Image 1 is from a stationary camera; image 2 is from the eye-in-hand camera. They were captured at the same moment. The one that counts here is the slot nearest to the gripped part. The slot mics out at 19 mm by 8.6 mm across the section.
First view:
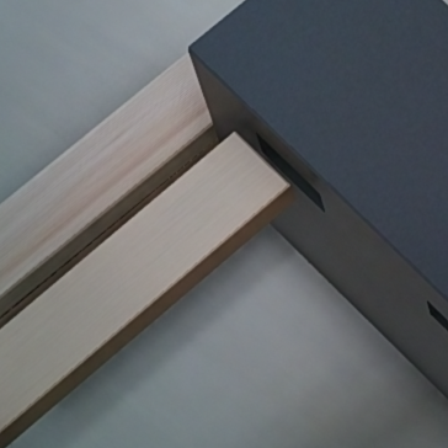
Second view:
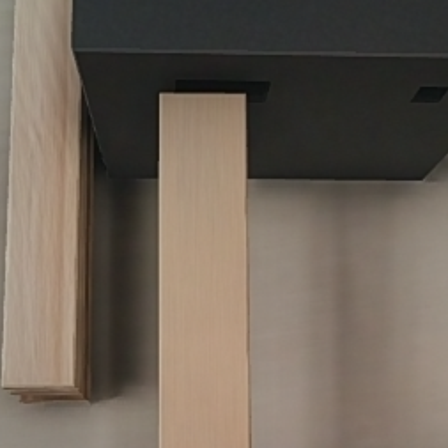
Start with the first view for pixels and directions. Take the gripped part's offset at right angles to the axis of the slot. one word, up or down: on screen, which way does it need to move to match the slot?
down
